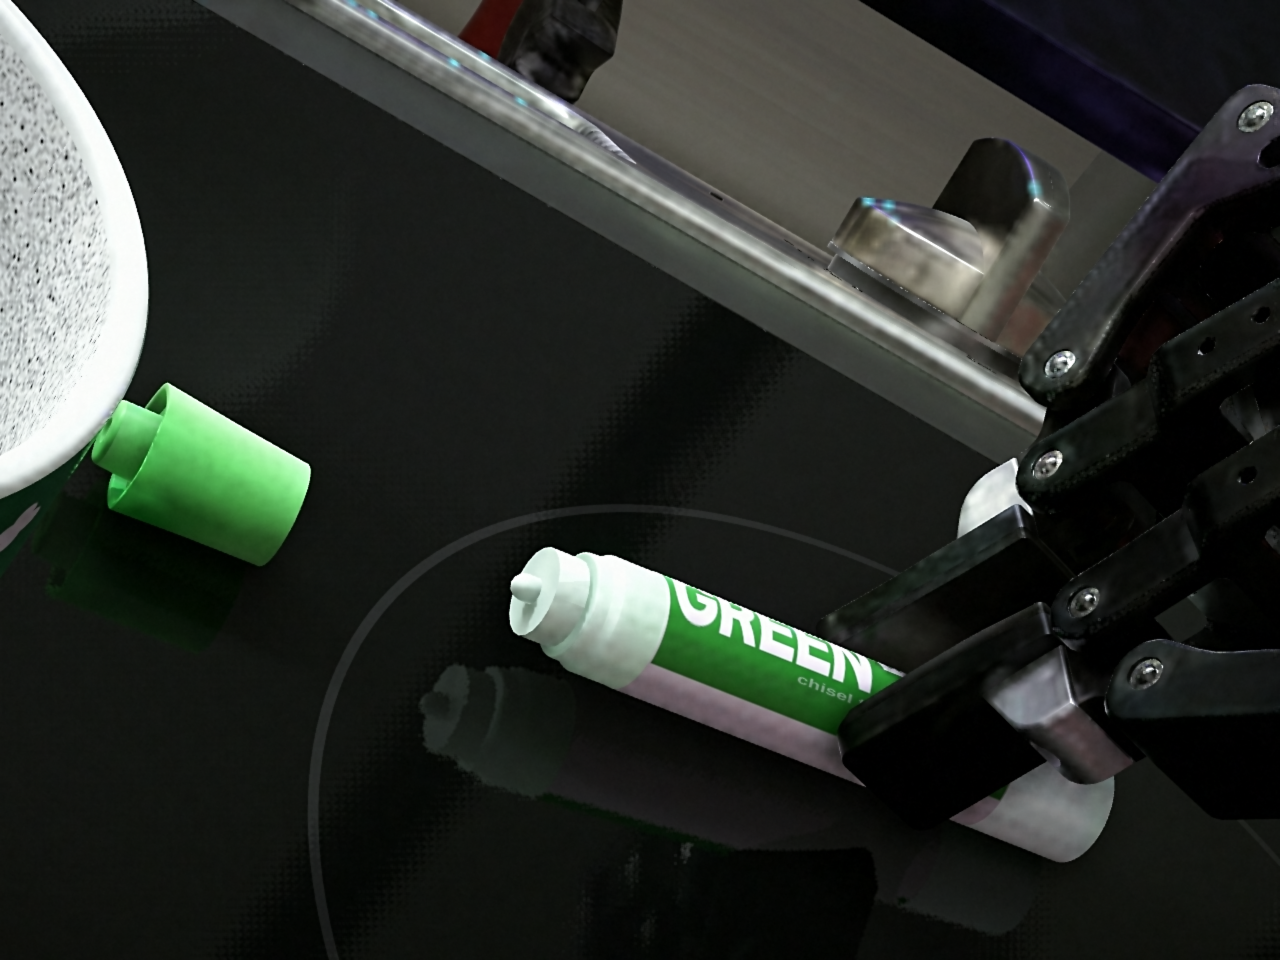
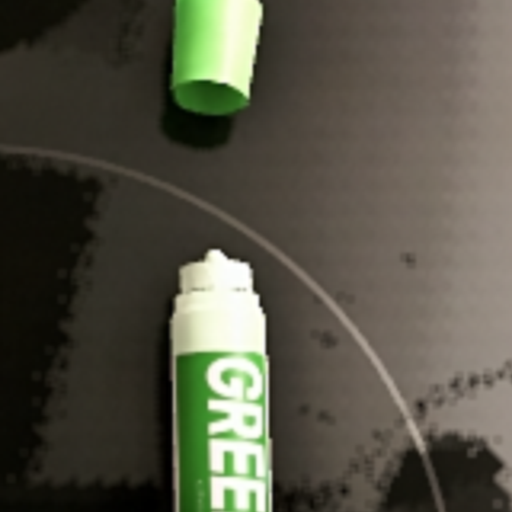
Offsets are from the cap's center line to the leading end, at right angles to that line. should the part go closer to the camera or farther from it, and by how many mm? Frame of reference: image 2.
farther from the camera, 3.3 mm

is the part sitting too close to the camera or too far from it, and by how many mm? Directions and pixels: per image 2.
too close to the camera, 3.3 mm

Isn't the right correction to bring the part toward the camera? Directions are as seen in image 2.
No

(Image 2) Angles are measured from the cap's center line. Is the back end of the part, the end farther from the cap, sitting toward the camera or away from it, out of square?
Away from it

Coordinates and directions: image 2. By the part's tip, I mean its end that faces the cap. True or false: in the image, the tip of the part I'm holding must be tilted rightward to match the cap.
True

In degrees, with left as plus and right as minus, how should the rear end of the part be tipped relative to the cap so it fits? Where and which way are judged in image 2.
+9°

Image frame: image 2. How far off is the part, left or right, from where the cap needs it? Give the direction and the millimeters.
4.4 mm right

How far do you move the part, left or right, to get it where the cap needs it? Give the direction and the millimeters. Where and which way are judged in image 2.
4.4 mm left

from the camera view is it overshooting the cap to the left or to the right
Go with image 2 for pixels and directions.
to the right
